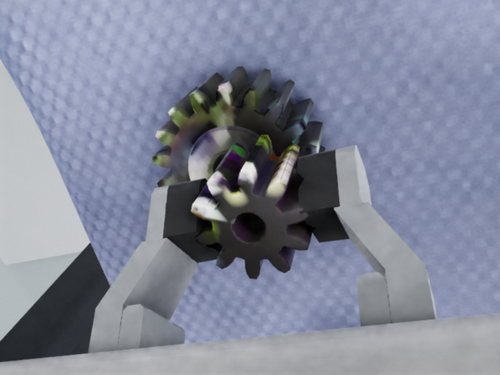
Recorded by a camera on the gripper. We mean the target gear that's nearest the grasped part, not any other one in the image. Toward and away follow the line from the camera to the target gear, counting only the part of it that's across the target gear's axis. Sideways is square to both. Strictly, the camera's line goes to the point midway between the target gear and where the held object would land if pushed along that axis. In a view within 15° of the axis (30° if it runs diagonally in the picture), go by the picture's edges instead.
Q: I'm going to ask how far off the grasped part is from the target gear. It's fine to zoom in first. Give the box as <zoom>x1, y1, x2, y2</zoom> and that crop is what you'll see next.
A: <zoom>160, 60, 460, 360</zoom>
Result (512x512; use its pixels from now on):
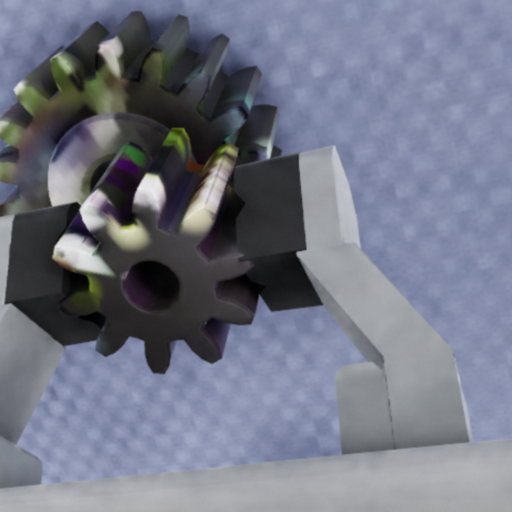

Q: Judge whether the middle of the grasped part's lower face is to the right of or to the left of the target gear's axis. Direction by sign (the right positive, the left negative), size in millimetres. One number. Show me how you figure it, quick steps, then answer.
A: Leading end at (183, 212), target gear at (122, 192)
Gap along the axis ≈ 2.5 mm
Pushed straight on, it lands at (186, 206)
Its miss has a component of 63.2 px to the right
Scale that way ≈ 5.9 px/mm
Offset = 63.2 / 5.9 = 10.7 mm
Answer: +10.7
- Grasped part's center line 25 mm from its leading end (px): (151, 286)
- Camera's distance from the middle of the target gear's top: 14.9 cm
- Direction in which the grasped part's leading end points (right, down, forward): [0.21, -0.42, 0.88]
